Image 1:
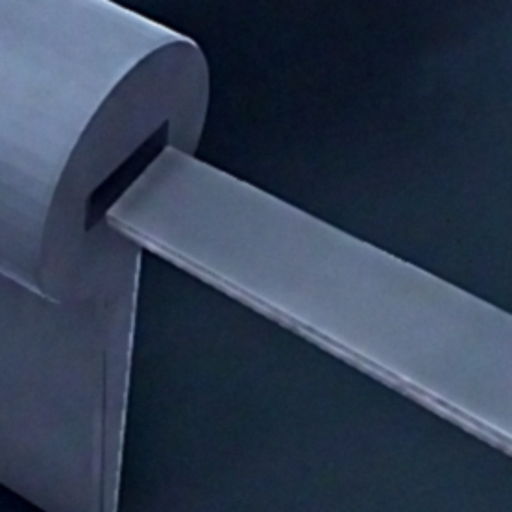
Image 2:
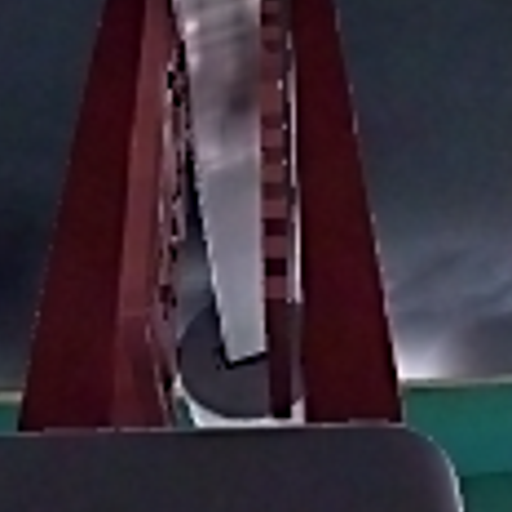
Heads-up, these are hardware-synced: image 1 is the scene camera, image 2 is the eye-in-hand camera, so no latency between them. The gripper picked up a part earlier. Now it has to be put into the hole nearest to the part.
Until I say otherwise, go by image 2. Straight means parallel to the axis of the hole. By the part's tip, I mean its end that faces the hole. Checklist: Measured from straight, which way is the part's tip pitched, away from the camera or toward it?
The tip is pitched 3° away from the camera.
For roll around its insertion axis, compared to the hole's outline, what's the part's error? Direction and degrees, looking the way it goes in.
Counterclockwise 11°
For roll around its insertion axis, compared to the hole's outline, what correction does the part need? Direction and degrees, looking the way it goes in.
Clockwise 11°
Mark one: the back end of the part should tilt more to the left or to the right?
left
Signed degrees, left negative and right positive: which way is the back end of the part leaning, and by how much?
+4°
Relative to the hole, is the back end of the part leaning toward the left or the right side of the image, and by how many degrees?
Toward the right side, 4 degrees
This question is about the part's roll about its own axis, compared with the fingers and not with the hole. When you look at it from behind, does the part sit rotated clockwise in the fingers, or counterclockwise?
counterclockwise
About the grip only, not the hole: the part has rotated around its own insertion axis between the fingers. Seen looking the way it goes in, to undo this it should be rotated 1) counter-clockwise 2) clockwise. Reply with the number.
2
